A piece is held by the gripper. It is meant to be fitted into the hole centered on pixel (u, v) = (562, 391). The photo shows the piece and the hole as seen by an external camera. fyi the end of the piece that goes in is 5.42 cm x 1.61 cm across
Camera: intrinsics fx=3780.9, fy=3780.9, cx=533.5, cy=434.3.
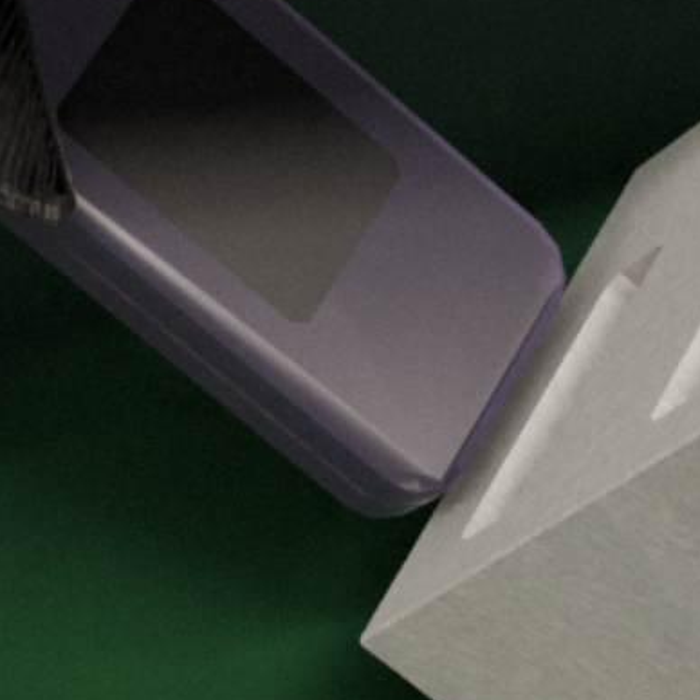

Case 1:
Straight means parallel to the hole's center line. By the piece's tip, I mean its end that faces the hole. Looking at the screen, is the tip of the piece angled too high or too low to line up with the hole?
Too low

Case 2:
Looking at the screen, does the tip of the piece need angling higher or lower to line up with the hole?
Higher

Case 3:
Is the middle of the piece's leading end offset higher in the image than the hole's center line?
No

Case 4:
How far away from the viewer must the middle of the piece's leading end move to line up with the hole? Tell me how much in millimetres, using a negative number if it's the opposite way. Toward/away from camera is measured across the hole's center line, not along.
-18

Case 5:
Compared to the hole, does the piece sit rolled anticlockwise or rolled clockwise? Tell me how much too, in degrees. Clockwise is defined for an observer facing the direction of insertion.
Clockwise, 1°

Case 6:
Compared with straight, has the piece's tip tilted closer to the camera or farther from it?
Farther from the camera.

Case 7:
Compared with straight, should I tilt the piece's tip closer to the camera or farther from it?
Closer to the camera.
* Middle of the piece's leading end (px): (490, 403)
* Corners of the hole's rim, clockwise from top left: (609, 279), (666, 239), (510, 511), (454, 546)
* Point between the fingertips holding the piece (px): (92, 73)
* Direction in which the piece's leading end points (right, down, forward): [0.73, 0.62, 0.28]
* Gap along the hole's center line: 3 mm
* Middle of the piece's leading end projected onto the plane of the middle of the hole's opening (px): (507, 416)
